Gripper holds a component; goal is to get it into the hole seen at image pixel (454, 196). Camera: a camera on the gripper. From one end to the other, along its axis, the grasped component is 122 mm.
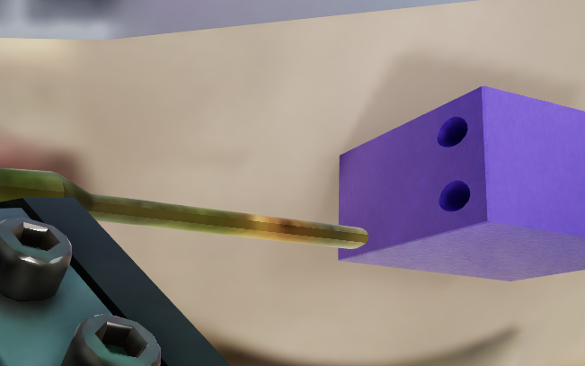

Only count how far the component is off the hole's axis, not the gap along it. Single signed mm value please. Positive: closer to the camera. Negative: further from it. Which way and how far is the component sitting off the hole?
4.2

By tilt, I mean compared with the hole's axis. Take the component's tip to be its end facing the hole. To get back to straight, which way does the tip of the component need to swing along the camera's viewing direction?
Toward the camera

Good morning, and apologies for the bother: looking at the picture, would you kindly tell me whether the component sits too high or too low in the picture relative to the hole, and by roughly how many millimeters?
Too low, by 9.5 mm

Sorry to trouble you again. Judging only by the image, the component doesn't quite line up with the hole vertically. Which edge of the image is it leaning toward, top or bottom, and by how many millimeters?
Bottom, 9.5 mm
